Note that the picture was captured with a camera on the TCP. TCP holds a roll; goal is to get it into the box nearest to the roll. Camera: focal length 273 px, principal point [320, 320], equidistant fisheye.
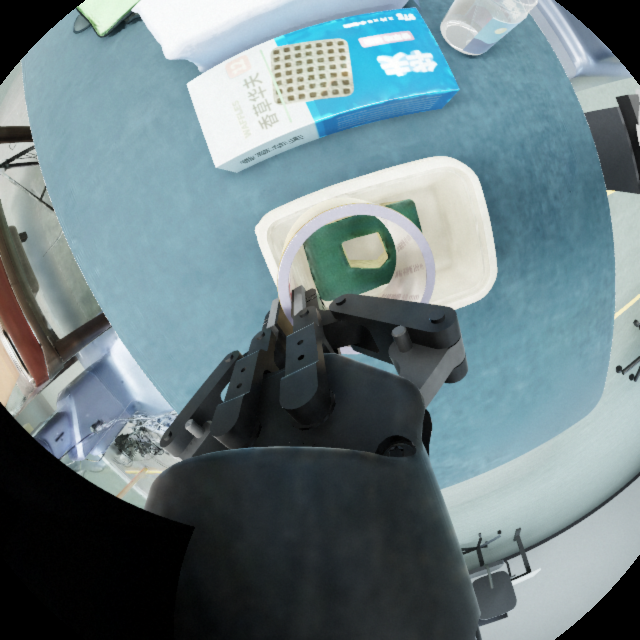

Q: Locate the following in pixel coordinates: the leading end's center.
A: [344, 259]
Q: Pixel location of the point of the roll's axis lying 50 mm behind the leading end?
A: [358, 284]
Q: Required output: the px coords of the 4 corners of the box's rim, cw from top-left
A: [260, 226], [465, 161], [492, 290], [312, 346]
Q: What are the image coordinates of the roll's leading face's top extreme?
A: [346, 197]
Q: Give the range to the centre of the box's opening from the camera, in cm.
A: 21.4 cm
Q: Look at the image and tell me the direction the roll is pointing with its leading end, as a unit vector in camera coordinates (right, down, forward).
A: [-0.07, -0.47, 0.88]
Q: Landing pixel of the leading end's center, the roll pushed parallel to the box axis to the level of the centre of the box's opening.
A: [344, 256]
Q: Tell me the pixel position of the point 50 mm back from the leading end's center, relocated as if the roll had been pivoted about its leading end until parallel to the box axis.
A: [346, 278]
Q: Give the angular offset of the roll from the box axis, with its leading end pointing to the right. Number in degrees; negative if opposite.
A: -7.9
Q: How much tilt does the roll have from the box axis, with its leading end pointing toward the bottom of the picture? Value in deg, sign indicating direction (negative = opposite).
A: -3.9
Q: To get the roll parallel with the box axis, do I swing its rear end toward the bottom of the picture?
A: No
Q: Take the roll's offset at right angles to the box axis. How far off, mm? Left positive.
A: 34.0 mm
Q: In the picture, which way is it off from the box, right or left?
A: left
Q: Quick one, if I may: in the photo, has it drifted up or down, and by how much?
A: Down, 1.9 mm
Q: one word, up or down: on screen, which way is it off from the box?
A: down
